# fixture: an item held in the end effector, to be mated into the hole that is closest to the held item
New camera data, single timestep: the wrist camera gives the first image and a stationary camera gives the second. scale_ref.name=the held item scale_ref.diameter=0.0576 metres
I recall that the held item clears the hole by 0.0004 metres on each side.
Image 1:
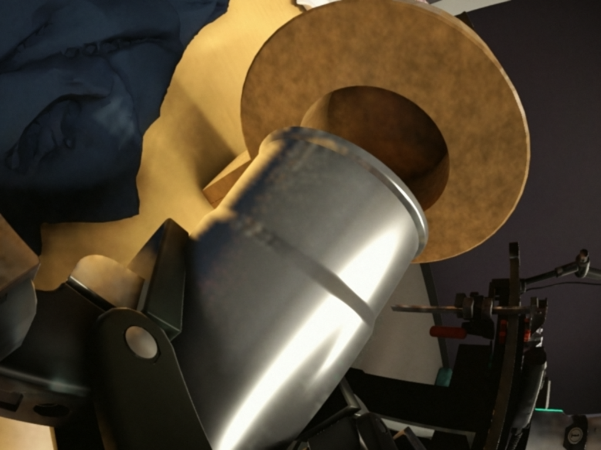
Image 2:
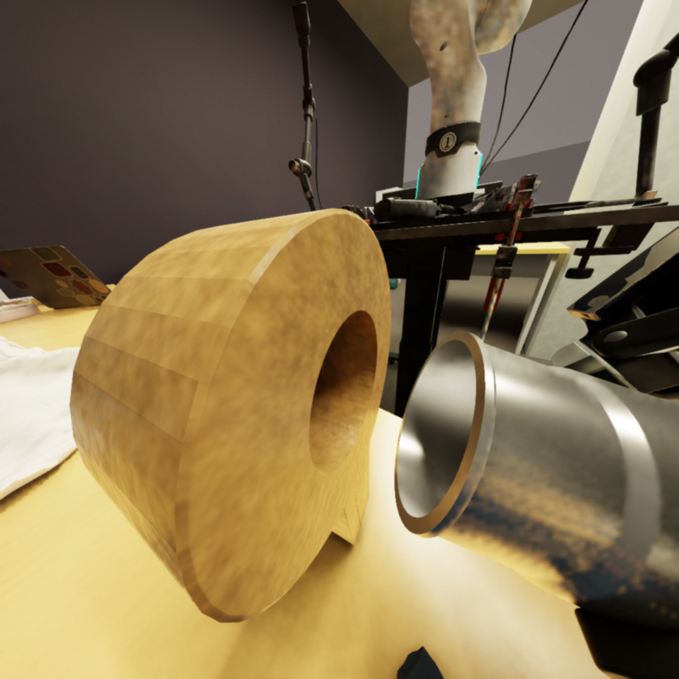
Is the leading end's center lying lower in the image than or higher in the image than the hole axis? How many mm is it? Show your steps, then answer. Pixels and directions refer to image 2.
Leading end at [426, 416], hole at [354, 387]
Gap along the axis ≈ 25.8 mm
Pushed straight in, it lands at [352, 394]
Its miss has a component of 7.2 px toward the bottom of the picture
Scale that way ≈ 2.73 px/mm
Offset = 7.2 / 2.73 = 2.6 mm
Answer: Lower, 2.6 mm

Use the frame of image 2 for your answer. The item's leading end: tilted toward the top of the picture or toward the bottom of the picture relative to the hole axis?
Up

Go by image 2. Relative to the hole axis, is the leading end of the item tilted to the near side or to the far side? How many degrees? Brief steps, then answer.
If it were straight, the item would be seen about 91° from end-on
It's seen about 108° from end-on
Its back end leans 108 - 91 = 17° to the far side, so its leading end points to the near side
Answer: Near side, 17 degrees
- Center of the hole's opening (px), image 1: [369, 161]
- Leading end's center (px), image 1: [338, 202]
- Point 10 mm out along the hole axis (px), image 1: [361, 177]
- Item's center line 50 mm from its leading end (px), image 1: [238, 343]
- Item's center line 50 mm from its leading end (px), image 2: [608, 488]
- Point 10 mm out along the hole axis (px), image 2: [379, 394]
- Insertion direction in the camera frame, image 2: [-0.89, -0.15, 0.43]
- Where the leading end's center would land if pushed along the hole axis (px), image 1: [363, 158]

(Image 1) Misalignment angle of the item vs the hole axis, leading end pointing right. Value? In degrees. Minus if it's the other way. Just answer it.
5

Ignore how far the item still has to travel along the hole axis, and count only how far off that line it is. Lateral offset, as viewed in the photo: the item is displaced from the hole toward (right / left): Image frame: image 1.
Left
